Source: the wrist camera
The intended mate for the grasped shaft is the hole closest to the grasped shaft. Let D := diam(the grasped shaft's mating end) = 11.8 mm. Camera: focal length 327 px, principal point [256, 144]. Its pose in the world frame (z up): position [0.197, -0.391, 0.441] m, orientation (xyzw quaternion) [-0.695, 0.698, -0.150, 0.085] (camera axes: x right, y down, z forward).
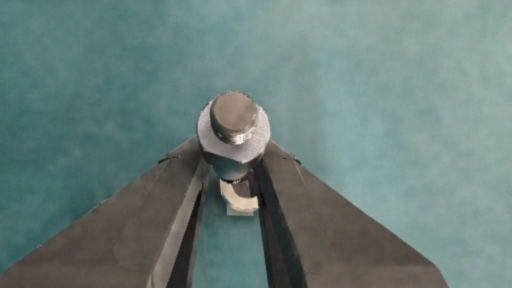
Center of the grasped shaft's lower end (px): [231, 171]
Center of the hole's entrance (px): [247, 181]
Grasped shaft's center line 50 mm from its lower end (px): [233, 134]
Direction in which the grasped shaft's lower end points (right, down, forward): [-0.08, 0.29, 0.95]
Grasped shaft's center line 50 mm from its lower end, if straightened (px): [234, 128]
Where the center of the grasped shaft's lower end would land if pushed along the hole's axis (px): [230, 176]
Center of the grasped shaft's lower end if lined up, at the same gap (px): [249, 177]
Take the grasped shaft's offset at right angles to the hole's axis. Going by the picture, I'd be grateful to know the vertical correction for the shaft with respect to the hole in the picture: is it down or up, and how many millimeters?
Down, 2 mm
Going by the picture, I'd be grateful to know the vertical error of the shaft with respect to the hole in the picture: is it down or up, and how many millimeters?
Up, 2 mm
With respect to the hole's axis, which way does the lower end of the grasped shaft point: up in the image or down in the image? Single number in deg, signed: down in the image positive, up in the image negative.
-2
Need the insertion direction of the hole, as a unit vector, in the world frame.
[0.00, 0.00, -1.00]
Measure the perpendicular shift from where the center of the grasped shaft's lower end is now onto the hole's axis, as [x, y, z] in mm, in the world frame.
[-2.5, -7.6, 0.0]
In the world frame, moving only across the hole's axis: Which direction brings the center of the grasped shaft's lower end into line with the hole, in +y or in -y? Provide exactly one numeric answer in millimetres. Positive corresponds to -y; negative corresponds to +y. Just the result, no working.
+8
